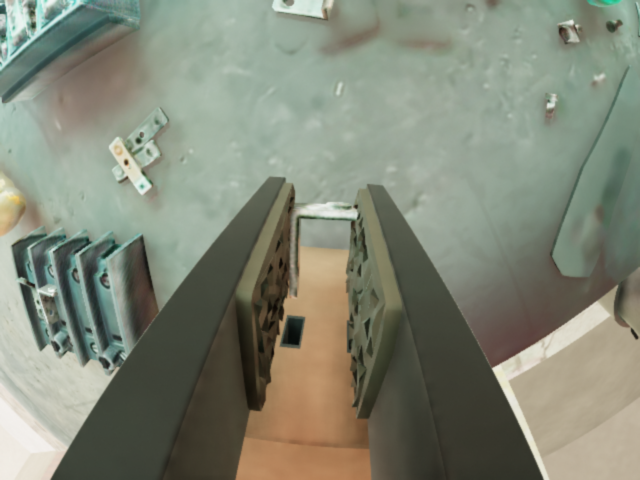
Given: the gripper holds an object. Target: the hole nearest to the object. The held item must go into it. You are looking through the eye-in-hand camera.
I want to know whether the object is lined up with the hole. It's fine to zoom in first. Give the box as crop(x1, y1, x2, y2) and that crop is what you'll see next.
crop(170, 190, 420, 440)
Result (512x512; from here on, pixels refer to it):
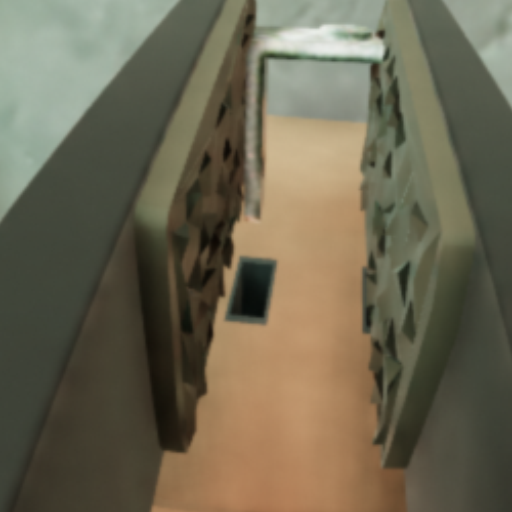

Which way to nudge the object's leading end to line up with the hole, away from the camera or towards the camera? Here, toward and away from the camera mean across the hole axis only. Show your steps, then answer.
Leading end at (254,211), hole at (252,288)
Gap along the axis ≈ 15.1 mm
Pushed straight in, it lands at (252,303)
Its miss has a component of 14.5 px towards the camera
Scale that way ≈ 4.69 px/mm
Offset = 14.5 / 4.69 = 3.1 mm
Final answer: Away

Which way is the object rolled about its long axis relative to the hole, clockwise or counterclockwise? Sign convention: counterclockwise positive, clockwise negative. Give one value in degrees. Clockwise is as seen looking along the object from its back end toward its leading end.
3

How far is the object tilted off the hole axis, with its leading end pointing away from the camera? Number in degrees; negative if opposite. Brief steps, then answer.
Leading end at (254,211)
20 mm back along its center line: (258,51)
If it were straight, that would be at (259,57)
The difference has a component of 8.2 px away from the camera
At about 3.07 px/mm, that's 8.2 / 3.07 = 2.7 mm
Its back end leans asin(2.7 / 20) = 8° that way, so its leading end points towards the camera
Final answer: -8

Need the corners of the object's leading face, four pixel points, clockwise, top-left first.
(249,195), (264,196), (260,228), (243,227)

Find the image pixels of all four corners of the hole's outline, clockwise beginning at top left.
(242,261), (273,264), (263,317), (229,314)

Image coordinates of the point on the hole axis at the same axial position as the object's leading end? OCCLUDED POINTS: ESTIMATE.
(254,197)

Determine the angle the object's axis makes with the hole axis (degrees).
8
